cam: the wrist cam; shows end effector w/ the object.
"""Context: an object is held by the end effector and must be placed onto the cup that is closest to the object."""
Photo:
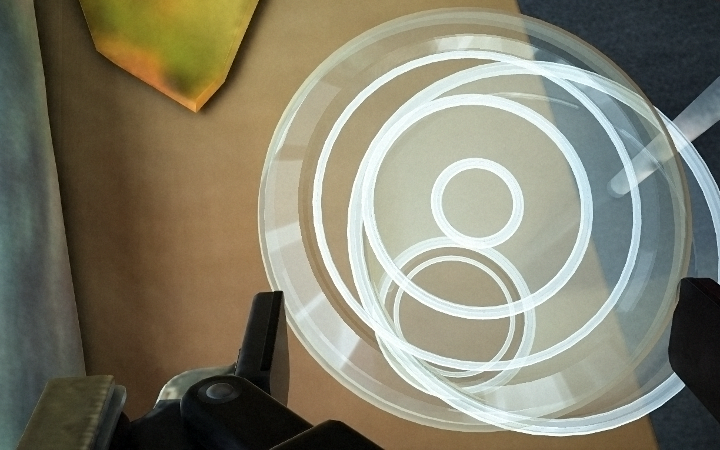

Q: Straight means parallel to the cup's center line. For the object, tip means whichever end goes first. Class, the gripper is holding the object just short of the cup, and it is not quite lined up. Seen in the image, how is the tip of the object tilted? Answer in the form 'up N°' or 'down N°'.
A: up 4.2°
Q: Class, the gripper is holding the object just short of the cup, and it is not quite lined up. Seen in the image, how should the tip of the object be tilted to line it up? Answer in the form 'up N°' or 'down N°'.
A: down 4.2°
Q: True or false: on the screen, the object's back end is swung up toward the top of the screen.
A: False
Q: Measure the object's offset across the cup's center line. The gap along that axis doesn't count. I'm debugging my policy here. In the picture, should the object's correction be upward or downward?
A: Downward
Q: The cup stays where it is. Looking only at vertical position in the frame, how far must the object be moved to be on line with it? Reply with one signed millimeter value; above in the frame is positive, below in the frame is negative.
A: -2.8 mm
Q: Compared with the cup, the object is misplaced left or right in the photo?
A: Left
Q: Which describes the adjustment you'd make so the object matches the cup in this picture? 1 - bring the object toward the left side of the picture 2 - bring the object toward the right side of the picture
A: 2
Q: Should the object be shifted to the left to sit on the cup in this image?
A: No
